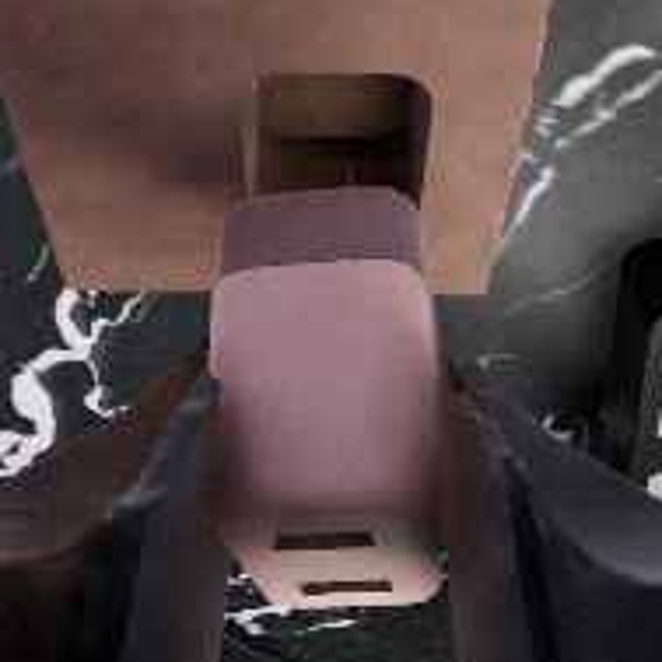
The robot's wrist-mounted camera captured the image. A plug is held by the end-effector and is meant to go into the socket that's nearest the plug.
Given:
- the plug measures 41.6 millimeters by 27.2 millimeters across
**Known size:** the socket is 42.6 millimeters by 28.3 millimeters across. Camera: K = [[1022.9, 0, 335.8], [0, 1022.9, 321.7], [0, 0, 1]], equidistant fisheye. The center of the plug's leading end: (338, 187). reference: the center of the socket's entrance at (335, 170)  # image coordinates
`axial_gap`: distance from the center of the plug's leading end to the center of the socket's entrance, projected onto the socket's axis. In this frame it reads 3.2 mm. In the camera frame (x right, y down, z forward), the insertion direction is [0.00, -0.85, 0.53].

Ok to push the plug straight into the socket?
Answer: Not yet. Roll the plug 10° clockwise, as seen from its back end. Then push it straight in.
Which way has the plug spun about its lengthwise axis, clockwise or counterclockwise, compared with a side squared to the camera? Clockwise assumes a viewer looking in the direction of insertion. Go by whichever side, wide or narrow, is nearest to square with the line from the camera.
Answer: counterclockwise
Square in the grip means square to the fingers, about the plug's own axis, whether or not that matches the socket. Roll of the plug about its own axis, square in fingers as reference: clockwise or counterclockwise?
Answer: counterclockwise
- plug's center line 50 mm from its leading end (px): (334, 486)
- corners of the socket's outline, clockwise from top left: (237, 72), (436, 75), (414, 251), (252, 249)
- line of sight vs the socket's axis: 49°
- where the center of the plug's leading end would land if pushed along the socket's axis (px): (338, 171)
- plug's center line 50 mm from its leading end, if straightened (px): (337, 487)
